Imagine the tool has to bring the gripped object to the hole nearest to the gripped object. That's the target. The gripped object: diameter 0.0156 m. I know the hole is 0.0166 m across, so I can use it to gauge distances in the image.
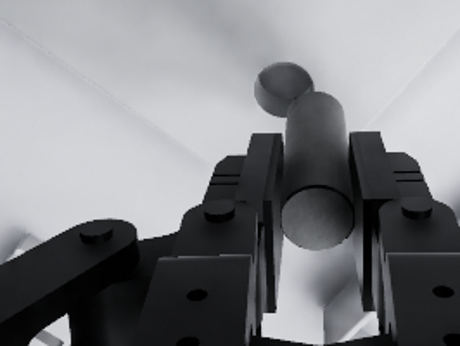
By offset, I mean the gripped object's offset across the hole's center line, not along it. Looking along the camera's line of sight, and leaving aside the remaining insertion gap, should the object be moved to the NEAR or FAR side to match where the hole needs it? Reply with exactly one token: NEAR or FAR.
NEAR

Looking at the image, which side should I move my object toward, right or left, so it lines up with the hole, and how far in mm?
Left, 9.1 mm

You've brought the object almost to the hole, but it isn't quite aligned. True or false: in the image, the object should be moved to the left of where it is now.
True

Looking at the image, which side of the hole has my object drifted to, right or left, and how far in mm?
Right, 9.1 mm
